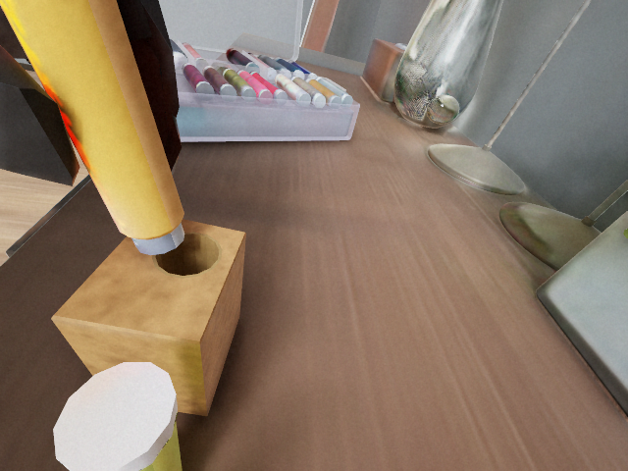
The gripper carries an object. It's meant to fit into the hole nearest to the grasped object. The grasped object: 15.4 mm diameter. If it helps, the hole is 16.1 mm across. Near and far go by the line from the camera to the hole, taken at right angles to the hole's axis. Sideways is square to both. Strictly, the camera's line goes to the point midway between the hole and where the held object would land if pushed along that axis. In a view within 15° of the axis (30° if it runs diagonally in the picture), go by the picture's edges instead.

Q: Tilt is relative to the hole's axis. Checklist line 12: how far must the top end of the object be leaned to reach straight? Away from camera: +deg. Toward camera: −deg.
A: -6°
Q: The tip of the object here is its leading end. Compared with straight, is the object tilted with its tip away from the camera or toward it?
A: It's tilted with its tip toward the camera.
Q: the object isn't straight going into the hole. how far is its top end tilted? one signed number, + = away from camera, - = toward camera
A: +6°
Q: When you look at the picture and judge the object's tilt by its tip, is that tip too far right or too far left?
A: The tip is too far right.
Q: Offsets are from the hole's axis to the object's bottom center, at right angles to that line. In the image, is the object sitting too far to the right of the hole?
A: No
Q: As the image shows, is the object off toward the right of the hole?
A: No
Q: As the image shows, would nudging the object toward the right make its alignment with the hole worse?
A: No
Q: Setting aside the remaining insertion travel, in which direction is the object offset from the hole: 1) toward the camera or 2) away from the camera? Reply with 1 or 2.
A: 2
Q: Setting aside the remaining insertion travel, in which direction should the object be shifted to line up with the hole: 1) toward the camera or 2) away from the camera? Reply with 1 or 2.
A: 1
